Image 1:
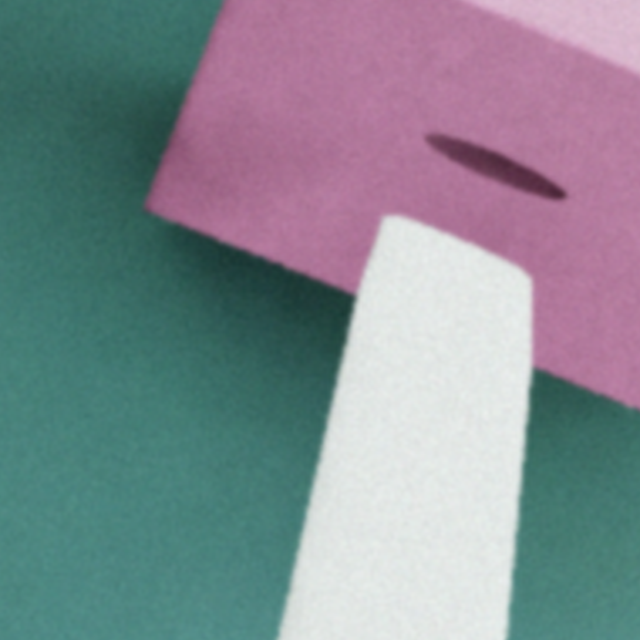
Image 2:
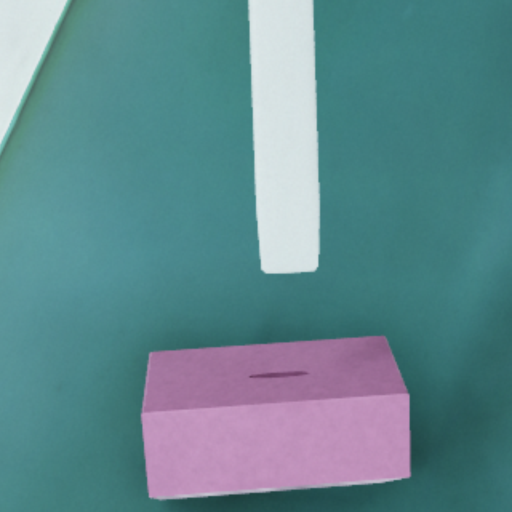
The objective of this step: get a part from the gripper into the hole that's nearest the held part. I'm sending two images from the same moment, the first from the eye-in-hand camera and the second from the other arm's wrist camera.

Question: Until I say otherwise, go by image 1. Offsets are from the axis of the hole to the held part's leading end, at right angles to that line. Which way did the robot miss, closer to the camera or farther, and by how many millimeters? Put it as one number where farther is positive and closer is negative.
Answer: -6.2 mm
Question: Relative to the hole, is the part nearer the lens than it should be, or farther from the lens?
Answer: Nearer
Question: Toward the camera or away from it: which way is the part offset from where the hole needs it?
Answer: Toward
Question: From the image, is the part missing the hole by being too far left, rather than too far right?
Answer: Yes
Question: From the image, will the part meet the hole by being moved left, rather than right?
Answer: No
